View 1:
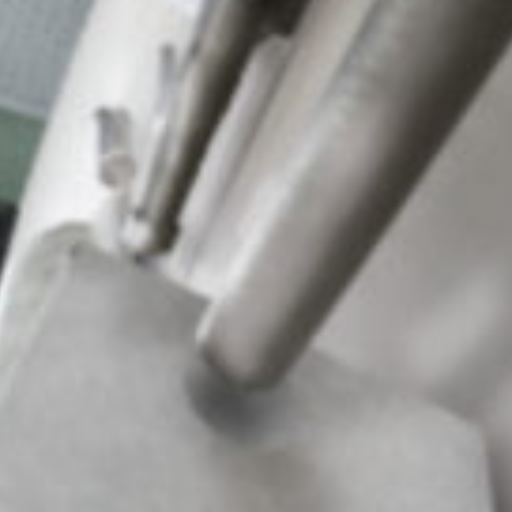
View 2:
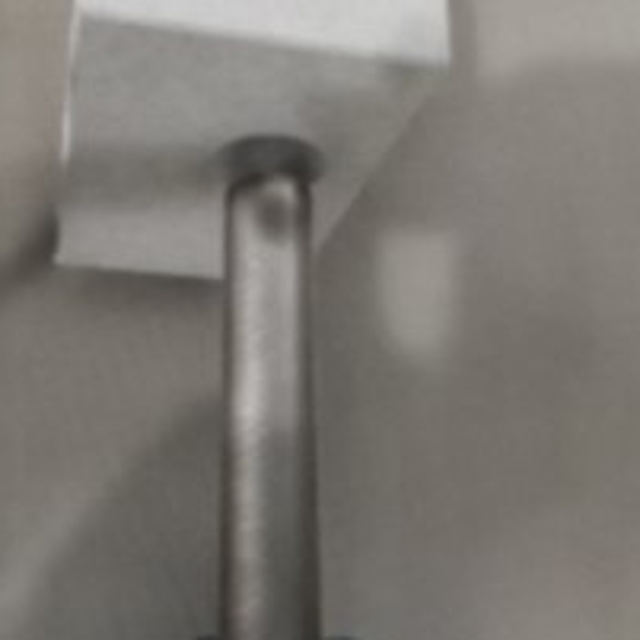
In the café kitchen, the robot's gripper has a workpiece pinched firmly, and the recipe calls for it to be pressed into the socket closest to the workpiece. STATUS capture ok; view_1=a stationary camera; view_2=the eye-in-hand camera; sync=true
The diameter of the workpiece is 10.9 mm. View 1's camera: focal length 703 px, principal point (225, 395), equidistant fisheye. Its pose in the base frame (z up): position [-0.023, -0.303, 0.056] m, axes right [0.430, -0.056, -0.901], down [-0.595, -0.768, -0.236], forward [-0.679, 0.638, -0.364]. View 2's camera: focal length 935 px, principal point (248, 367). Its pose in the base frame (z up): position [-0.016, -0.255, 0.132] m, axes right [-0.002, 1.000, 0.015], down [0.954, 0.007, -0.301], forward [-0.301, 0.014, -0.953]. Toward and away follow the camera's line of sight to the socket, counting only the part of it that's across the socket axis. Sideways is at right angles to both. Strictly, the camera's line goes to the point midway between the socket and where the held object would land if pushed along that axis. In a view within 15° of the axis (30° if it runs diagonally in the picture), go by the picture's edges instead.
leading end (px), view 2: (268, 193)
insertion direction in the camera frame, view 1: [-0.43, 0.60, 0.68]
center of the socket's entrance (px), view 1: (244, 394)
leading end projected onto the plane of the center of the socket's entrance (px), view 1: (219, 387)
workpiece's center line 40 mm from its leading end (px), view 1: (438, 27)
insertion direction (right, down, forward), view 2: [0.00, -0.95, 0.30]
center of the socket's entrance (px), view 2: (268, 166)
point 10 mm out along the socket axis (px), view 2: (268, 236)
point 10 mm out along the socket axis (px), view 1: (286, 337)
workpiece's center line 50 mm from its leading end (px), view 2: (270, 604)
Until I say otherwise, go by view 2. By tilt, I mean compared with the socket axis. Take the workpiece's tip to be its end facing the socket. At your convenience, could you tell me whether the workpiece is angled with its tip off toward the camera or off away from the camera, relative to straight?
Away
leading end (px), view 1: (241, 356)
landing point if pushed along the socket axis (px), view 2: (268, 153)
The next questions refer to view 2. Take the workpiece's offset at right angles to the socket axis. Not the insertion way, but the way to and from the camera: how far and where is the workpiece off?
3.2 mm too close to the camera
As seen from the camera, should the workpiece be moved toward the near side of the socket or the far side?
far
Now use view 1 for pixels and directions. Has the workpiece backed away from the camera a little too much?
No
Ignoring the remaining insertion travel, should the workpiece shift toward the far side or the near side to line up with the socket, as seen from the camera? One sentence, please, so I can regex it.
It should shift toward the far side.
